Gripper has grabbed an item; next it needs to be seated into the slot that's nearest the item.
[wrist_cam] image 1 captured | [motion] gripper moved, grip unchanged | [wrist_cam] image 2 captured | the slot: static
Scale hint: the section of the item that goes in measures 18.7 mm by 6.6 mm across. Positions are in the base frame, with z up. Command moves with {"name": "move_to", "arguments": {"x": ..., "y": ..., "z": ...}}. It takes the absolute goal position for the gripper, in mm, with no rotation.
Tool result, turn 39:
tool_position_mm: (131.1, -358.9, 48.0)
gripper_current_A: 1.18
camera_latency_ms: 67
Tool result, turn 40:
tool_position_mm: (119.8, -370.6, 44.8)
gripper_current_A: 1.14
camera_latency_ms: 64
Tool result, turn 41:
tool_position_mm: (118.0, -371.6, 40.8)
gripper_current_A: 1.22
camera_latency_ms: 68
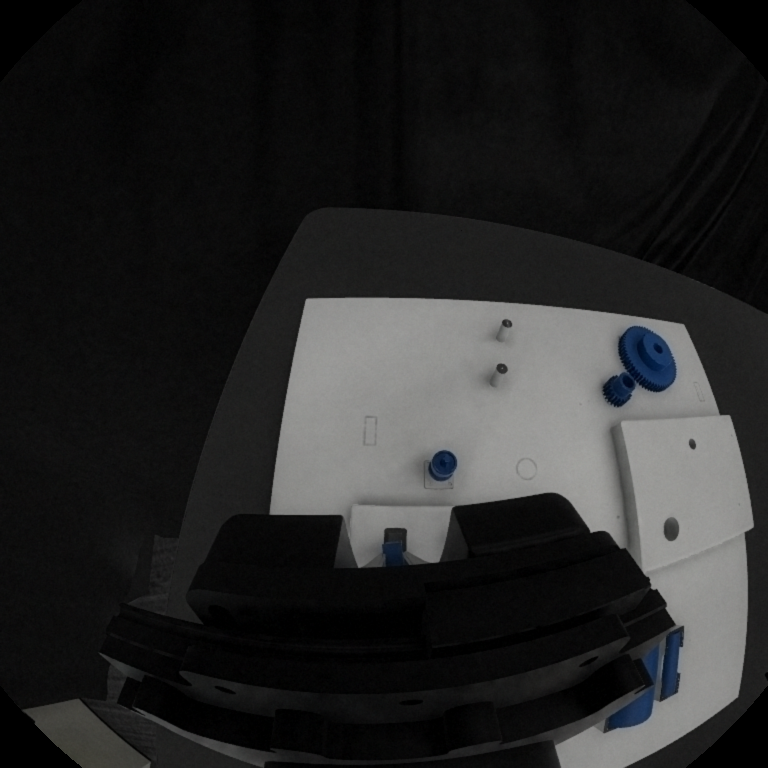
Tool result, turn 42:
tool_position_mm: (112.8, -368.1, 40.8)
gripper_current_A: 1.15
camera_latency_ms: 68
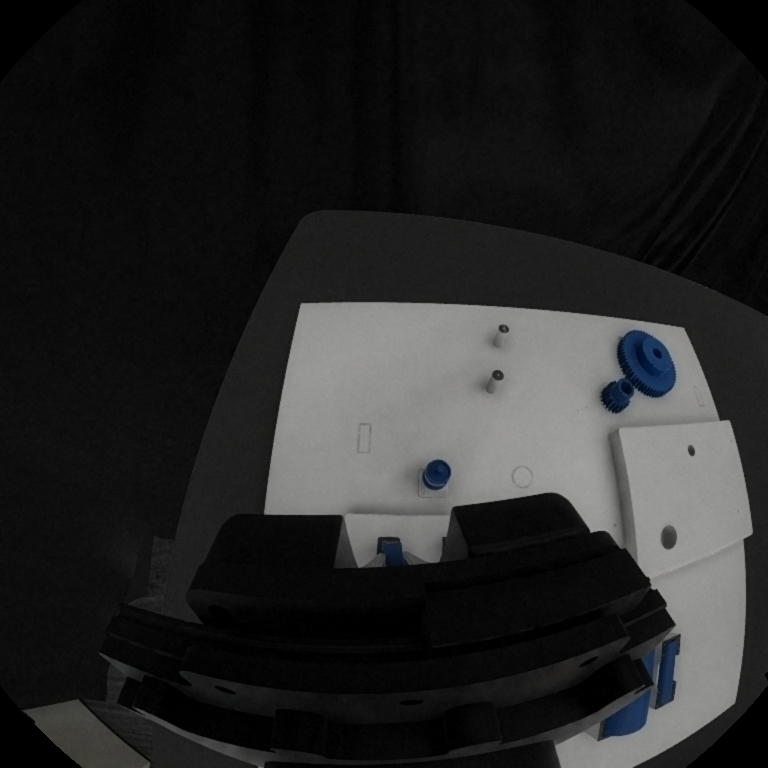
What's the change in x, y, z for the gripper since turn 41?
(-5.2, 3.5, 0.0)

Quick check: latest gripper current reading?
1.15 A
